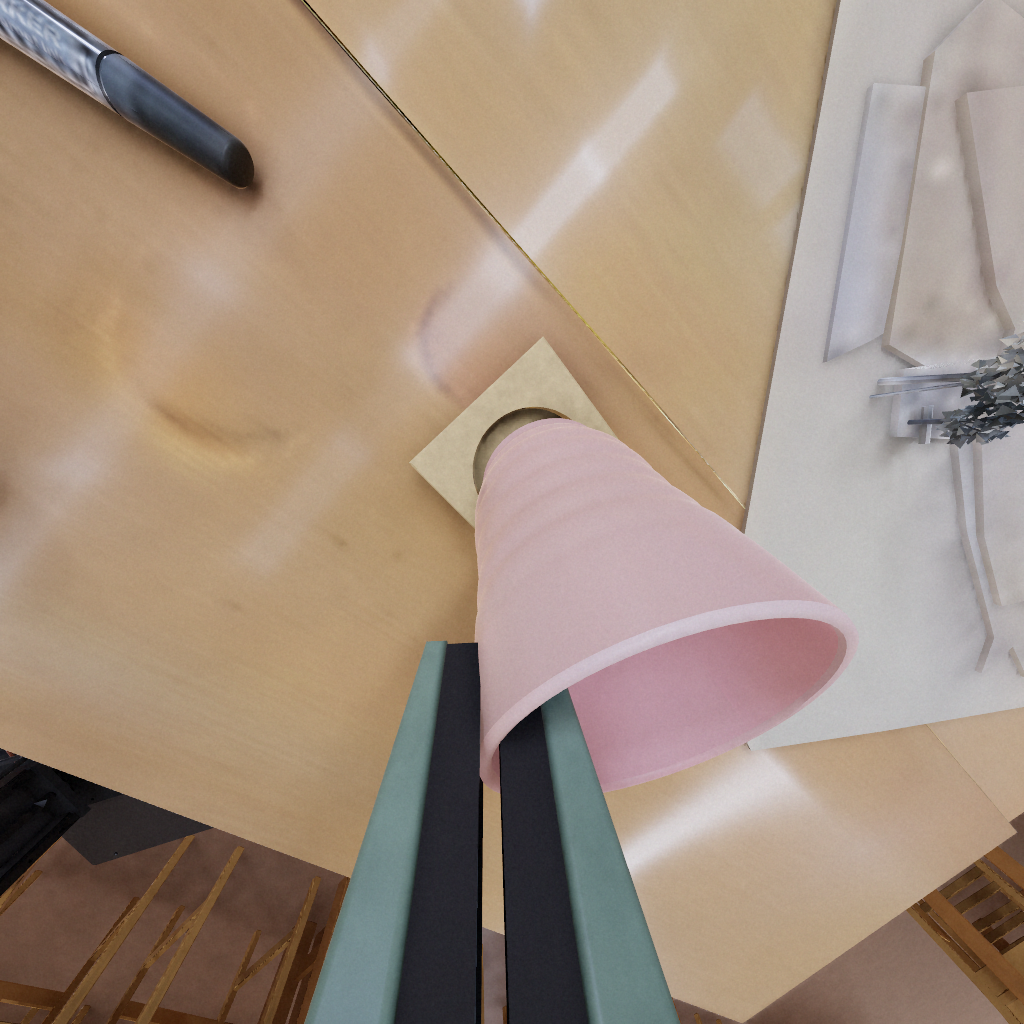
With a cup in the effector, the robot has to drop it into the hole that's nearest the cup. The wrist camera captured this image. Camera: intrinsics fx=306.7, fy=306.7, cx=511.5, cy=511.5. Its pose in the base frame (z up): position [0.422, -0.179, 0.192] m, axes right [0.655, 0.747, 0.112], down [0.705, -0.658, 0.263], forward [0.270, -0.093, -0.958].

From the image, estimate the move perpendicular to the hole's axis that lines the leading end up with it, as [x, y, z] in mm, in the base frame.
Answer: [-2.9, -0.5, 0.0]
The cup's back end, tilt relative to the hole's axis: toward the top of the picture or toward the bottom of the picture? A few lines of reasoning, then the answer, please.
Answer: Leading end at (545, 480)
50 mm back along its center line: (585, 551)
If it were straight, that would be at (580, 506)
The difference has a component of 48.4 px toward the bottom of the picture
At about 2.92 px/mm, that's 48.4 / 2.92 = 16.6 mm
Its back end leans asin(16.6 / 50) = 19° that way, so its leading end points toward the top of the picture
Answer: down
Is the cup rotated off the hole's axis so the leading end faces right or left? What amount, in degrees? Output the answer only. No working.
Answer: left, 4°
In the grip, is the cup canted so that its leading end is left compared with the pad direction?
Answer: yes
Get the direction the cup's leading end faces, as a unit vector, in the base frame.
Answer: [-0.30, 0.16, -0.94]
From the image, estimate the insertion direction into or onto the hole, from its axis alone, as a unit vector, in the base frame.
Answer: [0.00, 0.00, -1.00]
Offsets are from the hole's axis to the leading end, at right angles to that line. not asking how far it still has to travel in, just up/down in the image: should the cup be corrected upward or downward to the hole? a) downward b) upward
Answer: b
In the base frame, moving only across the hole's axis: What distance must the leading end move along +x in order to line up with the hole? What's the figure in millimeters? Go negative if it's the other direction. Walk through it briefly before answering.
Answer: Move right ≈ -2.3 mm, along [0.66, 0.75, 0.00]
Move toward the bottom of the picture ≈ -1.9 mm, along [0.75, -0.66, 0.00]
x: -2.3 × 0.66 + -1.9 × 0.75 = -2.9 mm
Answer: -2.9
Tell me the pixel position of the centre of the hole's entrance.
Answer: (534, 471)
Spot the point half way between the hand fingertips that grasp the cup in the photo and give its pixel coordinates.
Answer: (490, 682)
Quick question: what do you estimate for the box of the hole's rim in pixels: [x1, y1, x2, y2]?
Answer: [472, 407, 593, 529]
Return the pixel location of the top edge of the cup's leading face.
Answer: (554, 417)
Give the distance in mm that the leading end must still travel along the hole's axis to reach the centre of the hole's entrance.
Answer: Hard to tell when looking along the axis: about 15 to 32 mm. A look from the side would settle it.
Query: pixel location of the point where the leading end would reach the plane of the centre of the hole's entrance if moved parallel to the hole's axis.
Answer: (538, 474)
